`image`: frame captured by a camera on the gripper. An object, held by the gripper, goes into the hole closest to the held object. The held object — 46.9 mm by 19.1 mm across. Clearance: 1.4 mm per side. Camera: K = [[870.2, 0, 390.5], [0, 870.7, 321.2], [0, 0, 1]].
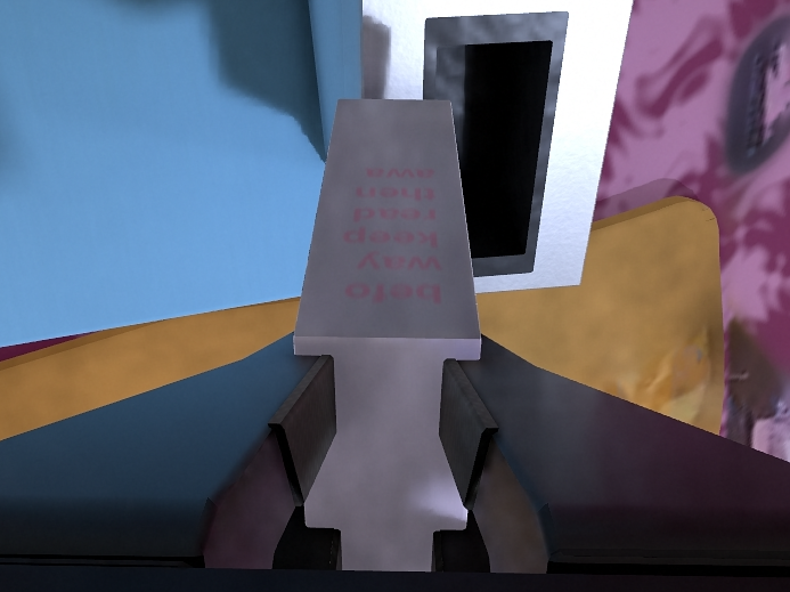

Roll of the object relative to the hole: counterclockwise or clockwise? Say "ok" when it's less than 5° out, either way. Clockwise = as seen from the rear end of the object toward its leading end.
ok
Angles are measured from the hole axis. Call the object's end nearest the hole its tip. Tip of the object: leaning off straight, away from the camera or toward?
Away
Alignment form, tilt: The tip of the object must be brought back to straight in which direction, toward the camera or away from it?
The tip must be brought back 10° toward the camera.
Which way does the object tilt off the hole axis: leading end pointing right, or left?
right
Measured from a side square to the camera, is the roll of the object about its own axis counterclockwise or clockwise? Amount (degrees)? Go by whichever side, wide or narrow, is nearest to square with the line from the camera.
1° counterclockwise
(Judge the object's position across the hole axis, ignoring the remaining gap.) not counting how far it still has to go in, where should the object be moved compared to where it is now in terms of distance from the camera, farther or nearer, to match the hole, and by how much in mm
farther, 7 mm
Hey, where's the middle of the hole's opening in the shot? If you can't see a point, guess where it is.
(485, 160)
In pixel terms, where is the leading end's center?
(392, 223)
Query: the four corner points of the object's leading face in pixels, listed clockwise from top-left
(337, 97), (451, 99), (439, 330), (343, 328)
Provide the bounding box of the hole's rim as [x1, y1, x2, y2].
[428, 40, 553, 261]
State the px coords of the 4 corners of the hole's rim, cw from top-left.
(436, 46), (553, 40), (525, 254), (428, 261)
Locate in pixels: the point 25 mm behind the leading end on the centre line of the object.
(391, 296)
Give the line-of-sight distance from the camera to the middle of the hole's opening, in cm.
18.0 cm
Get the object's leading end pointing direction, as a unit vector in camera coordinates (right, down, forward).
[0.01, -0.56, 0.83]
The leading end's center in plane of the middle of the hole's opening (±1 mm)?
no
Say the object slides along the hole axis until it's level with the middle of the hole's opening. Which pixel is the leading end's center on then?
(379, 165)
